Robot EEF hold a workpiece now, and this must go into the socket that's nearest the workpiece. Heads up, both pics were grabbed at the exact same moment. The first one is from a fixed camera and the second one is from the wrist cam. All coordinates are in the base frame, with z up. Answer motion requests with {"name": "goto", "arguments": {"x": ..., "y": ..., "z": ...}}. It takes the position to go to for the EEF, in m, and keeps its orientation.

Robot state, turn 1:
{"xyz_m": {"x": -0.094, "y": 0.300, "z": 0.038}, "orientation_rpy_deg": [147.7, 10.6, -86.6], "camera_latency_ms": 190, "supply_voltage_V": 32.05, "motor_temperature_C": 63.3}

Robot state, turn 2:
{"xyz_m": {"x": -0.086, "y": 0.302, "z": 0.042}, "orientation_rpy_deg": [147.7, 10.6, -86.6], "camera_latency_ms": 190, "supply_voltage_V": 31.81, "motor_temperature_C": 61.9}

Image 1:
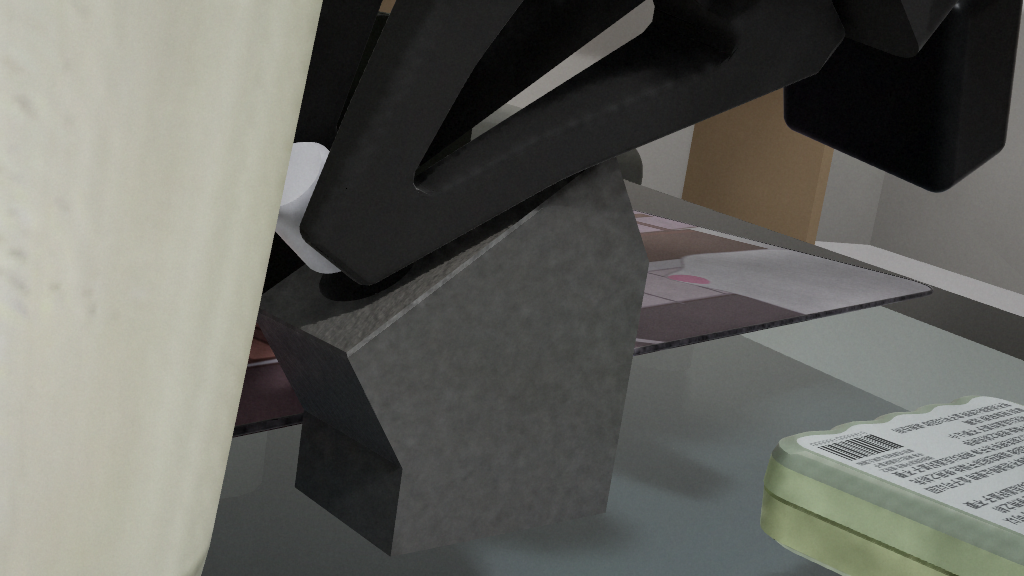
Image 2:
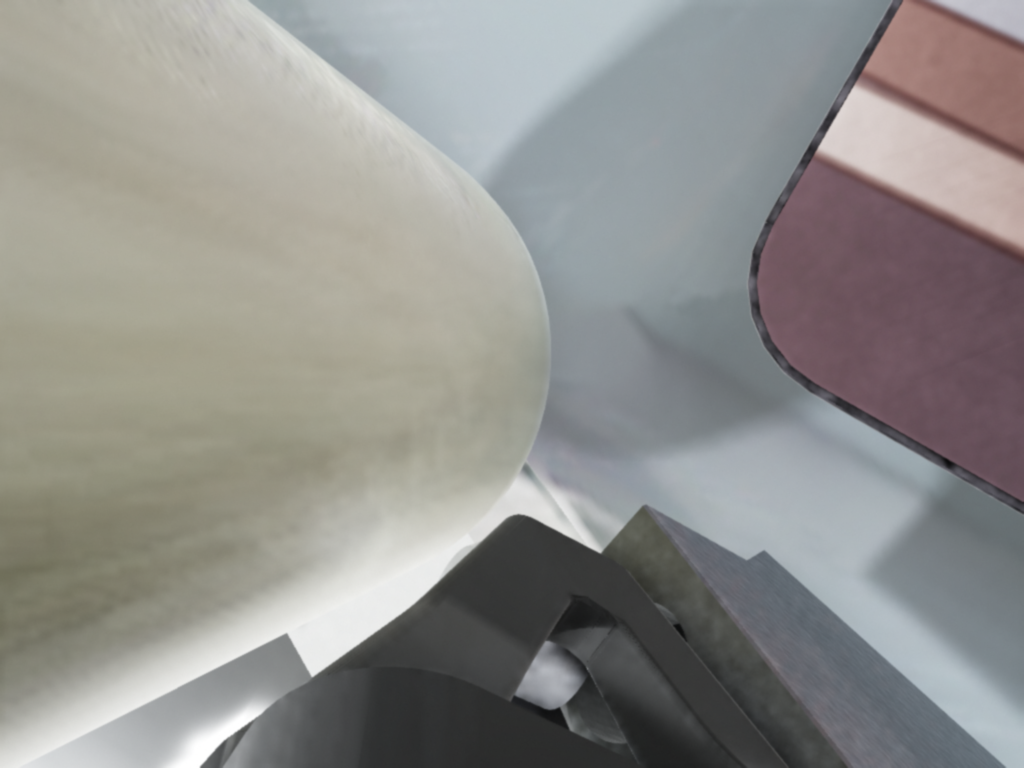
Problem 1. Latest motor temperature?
61.9 C

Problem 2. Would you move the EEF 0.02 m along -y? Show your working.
Now at {"x": -0.086, "y": 0.302, "z": 0.042}
Move by {"x": 0.000, "y": -0.020, "z": 0.000}
x: -0.086 + 0.000 = -0.086
y: 0.302 - 0.020 = 0.282
z: 0.042 + 0.000 = 0.042
=> {"name": "goto", "arguments": {"x": -0.086, "y": 0.282, "z": 0.042}}
